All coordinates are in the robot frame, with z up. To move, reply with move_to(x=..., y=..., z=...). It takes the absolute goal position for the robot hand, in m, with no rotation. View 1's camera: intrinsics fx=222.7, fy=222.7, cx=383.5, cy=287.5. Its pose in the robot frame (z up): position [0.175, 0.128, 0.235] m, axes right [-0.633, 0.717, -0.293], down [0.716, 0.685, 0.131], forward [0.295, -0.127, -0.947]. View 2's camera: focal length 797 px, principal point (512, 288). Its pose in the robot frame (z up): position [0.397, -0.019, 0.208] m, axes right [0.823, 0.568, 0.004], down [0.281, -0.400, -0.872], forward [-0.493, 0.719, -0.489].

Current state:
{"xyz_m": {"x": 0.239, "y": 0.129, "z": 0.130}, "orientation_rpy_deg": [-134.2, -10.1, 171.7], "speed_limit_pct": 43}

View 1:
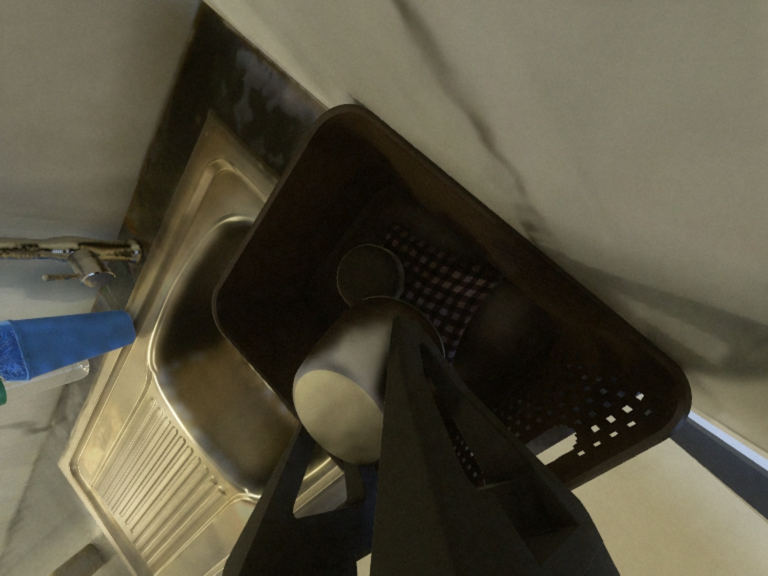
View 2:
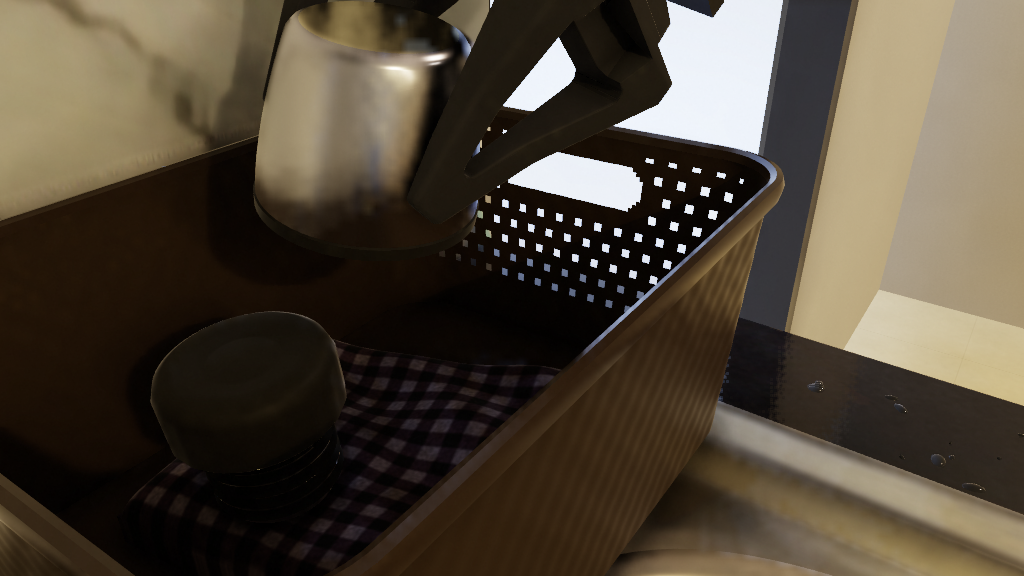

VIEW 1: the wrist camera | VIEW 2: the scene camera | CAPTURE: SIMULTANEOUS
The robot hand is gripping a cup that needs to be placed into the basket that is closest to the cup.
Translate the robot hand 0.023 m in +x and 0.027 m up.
move_to(x=0.262, y=0.129, z=0.157)
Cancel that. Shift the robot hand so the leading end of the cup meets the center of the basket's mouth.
move_to(x=0.240, y=0.126, z=0.124)
